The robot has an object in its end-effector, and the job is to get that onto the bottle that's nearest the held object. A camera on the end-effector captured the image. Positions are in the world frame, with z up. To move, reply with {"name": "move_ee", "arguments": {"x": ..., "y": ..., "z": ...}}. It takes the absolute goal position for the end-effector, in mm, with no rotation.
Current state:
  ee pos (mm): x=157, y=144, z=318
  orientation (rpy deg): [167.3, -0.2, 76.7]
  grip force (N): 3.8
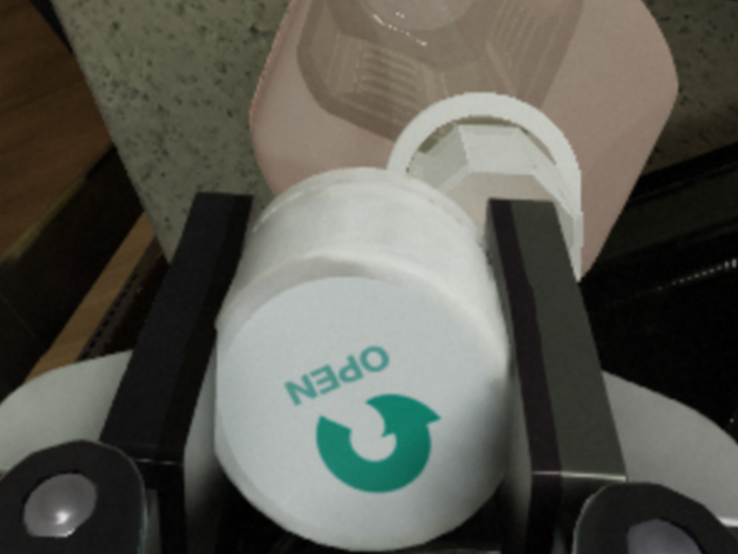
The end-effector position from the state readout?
x=157, y=144, z=318
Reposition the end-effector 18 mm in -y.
{"name": "move_ee", "arguments": {"x": 157, "y": 126, "z": 318}}
